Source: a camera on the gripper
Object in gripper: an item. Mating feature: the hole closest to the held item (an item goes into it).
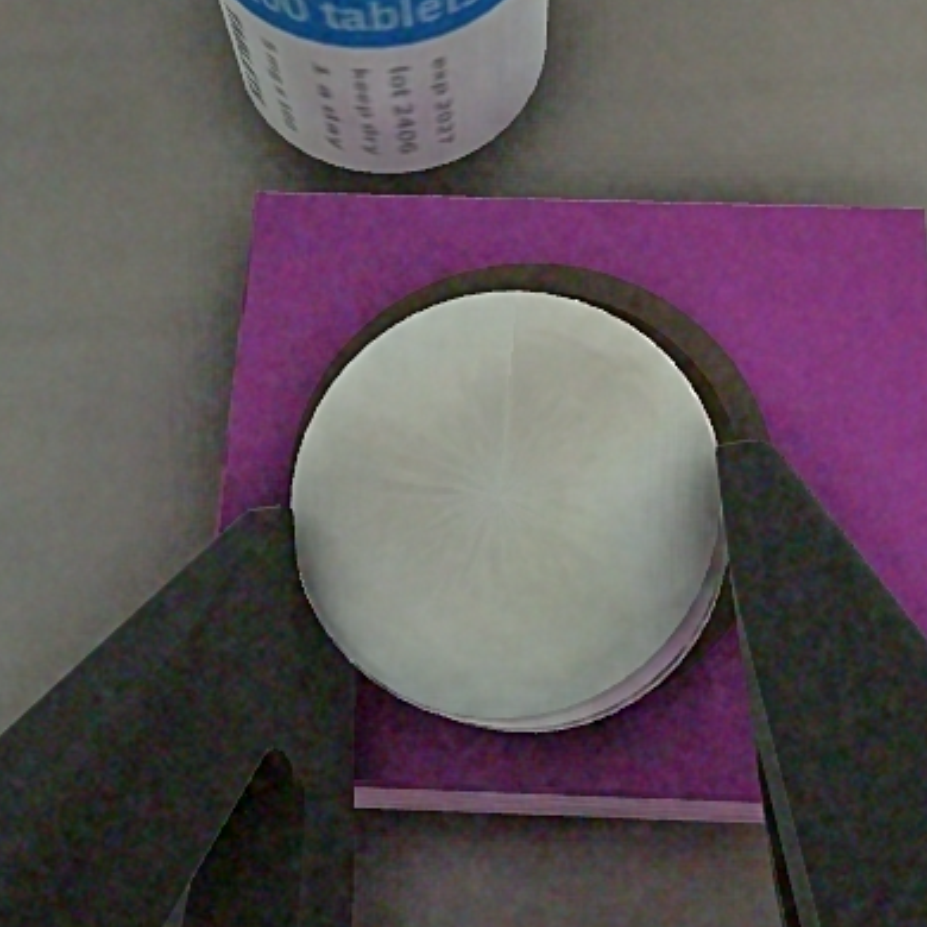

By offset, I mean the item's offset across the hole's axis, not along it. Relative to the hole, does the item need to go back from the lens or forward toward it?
Back from the lens, 5.1 mm.
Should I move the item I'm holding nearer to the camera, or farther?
I should move it farther.
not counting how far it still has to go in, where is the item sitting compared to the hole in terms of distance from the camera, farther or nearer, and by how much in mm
nearer, 5.1 mm
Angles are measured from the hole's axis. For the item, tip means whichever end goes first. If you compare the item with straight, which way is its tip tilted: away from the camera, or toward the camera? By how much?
Away from the camera, 8 degrees
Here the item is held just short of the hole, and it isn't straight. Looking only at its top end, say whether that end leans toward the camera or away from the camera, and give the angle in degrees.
Toward the camera, 8°
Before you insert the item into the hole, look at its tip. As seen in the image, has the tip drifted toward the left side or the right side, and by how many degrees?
The right side, 8 degrees
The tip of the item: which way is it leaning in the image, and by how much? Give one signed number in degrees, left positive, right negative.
-8°
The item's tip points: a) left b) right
b
